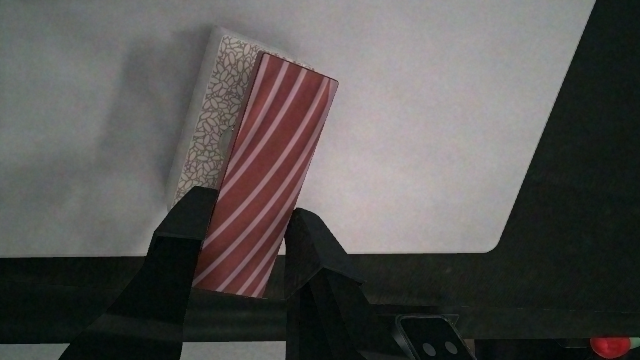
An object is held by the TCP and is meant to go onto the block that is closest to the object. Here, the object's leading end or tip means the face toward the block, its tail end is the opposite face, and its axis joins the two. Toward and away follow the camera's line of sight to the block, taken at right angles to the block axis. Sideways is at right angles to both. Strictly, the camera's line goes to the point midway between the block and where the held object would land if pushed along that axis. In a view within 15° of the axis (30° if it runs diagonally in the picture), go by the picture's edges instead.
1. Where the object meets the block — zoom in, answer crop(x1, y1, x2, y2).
crop(100, 0, 460, 360)
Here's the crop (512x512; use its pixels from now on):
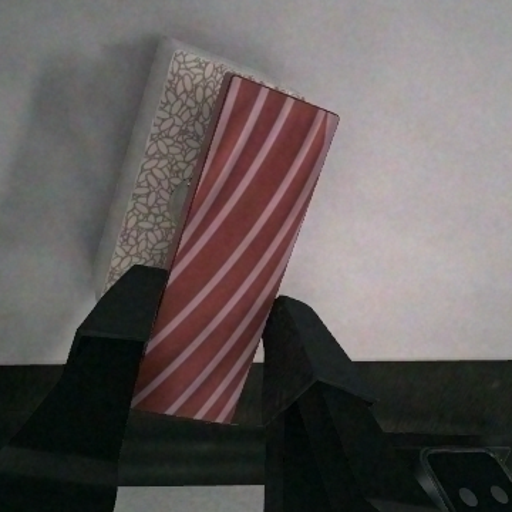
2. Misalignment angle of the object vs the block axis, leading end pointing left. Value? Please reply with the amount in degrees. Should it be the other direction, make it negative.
-1
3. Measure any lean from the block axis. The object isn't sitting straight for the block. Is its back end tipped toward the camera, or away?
Toward
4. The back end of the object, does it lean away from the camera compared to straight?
No
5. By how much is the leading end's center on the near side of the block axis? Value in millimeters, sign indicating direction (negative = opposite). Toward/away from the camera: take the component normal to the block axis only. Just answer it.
-1.8
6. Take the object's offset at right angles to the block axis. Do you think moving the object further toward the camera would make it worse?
No
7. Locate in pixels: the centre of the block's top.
x=199, y=206
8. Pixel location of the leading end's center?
x=225, y=250
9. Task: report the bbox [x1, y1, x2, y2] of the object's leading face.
[125, 69, 329, 405]
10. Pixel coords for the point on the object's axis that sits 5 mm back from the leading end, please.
x=228, y=257
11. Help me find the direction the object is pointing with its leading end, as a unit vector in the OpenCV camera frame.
[-0.27, -0.31, 0.91]
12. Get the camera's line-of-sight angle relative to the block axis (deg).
24
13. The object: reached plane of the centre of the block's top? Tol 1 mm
No
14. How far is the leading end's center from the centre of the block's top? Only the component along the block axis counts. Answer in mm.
24.2 mm
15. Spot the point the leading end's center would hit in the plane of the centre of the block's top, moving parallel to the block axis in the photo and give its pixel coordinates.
x=202, y=212
